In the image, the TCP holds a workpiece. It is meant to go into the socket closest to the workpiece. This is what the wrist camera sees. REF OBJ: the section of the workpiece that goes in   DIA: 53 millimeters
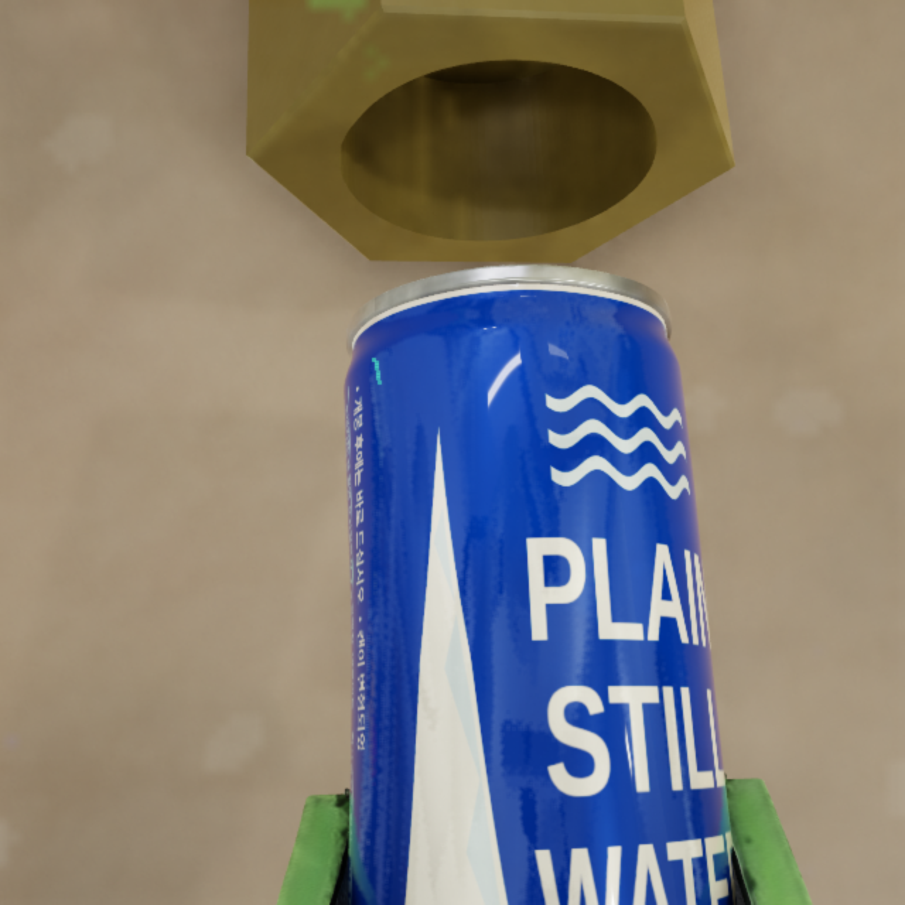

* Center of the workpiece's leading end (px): (507, 333)
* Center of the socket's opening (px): (497, 163)
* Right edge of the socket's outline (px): (657, 151)
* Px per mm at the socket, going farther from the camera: 3.2
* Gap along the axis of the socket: 33.5 mm
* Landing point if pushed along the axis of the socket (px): (496, 151)
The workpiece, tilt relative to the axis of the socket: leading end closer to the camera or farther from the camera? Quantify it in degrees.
0 degrees
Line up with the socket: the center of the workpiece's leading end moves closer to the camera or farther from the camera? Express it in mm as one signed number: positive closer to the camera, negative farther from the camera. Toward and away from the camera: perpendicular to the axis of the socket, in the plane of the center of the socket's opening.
-3.8
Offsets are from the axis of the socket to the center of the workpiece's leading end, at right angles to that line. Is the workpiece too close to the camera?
Yes.
